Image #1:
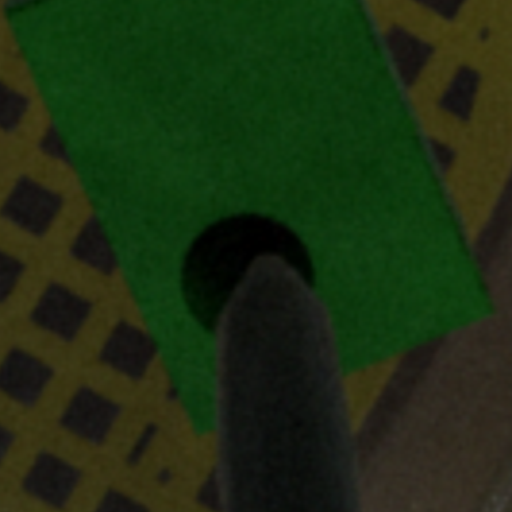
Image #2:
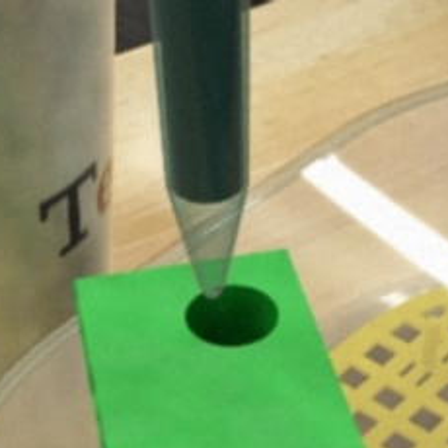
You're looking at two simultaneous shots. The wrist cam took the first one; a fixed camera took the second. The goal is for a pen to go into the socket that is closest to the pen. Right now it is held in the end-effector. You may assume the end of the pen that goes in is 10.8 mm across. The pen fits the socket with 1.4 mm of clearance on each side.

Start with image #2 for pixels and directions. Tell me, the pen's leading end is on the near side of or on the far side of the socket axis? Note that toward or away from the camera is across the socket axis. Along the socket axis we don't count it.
near side
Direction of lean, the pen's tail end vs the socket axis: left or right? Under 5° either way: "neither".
neither
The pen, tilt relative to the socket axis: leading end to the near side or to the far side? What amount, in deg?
0°
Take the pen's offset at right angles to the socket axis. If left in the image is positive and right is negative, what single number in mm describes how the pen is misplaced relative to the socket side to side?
+3 mm
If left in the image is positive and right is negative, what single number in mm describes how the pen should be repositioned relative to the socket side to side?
-3 mm
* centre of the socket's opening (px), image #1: x=247, y=278
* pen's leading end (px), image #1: x=268, y=267
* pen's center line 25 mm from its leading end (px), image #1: x=277, y=363
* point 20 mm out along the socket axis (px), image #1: x=252, y=351
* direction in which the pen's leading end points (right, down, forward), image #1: [0.03, -0.15, 0.99]
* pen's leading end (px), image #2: x=212, y=293
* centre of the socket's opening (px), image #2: x=231, y=315
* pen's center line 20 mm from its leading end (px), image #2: x=207, y=168
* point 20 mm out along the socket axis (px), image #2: x=228, y=198
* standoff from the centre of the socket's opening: 6 mm
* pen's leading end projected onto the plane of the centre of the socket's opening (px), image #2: x=213, y=329
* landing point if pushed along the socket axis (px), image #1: x=266, y=245
